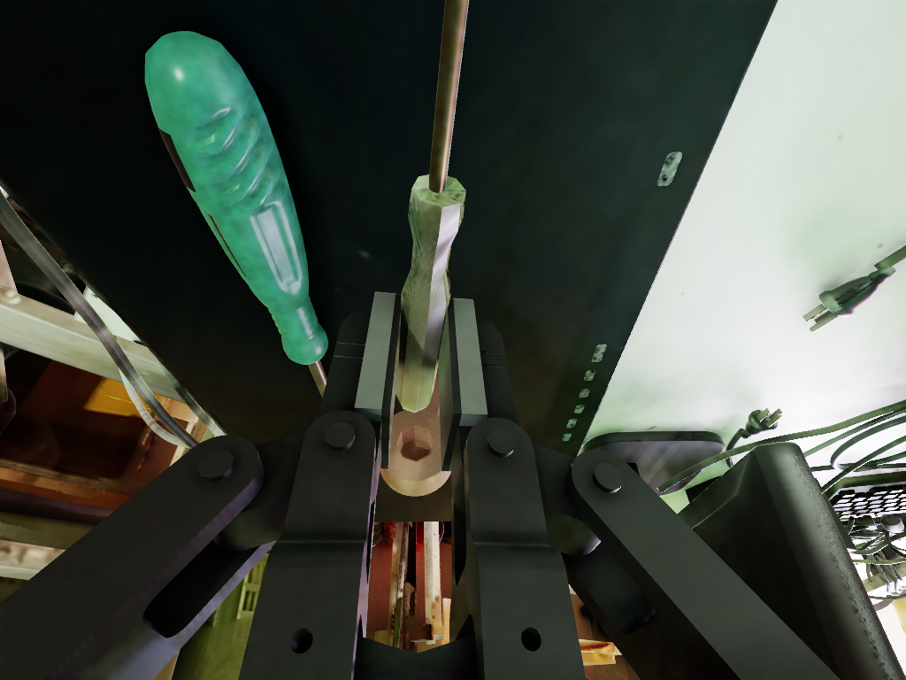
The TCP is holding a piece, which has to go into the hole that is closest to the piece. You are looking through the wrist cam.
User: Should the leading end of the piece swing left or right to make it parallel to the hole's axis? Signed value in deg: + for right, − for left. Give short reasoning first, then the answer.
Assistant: Leading end at [413, 397]
50 mm back along its center line: [425, 287]
If it were straight, that would be at [404, 282]
The difference has a component of 20.2 px right
At about 4.38 px/mm, that's 20.2 / 4.38 = 4.6 mm
Its tail end leans asin(4.6 / 50) = 5° that way, so its leading end points left
Answer: 5

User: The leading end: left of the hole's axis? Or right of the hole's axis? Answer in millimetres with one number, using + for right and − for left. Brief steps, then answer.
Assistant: Leading end at [413, 397], hole at [415, 442]
Gap along the axis ≈ 24.4 mm
Pushed straight in, it lands at [416, 433]
Its miss has a component of 2.2 px right
Scale that way ≈ 2.81 px/mm
Offset = 2.2 / 2.81 = 0.8 mm
Answer: 0.8

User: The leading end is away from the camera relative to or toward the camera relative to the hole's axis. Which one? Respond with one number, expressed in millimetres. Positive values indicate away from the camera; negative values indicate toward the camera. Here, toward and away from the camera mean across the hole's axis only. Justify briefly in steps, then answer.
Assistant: Leading end at [413, 397], hole at [415, 442]
Gap along the axis ≈ 24.4 mm
Pushed straight in, it lands at [416, 433]
Its miss has a component of 9.2 px away from the camera
Scale that way ≈ 2.56 px/mm
Offset = 9.2 / 2.56 = 3.6 mm
Answer: 3.6

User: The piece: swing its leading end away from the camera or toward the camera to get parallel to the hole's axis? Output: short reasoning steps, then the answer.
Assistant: Leading end at [413, 397]
50 mm back along its center line: [425, 287]
If it were straight, that would be at [404, 282]
The difference has a component of 5.9 px toward the camera
At about 3.06 px/mm, that's 5.9 / 3.06 = 1.9 mm
Its tail end leans asin(1.9 / 50) = 2° that way, so its leading end points away from the camera
Answer: Toward

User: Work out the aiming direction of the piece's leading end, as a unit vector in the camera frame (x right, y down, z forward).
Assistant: [-0.12, 0.60, 0.79]

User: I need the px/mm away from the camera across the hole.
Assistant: 2.6
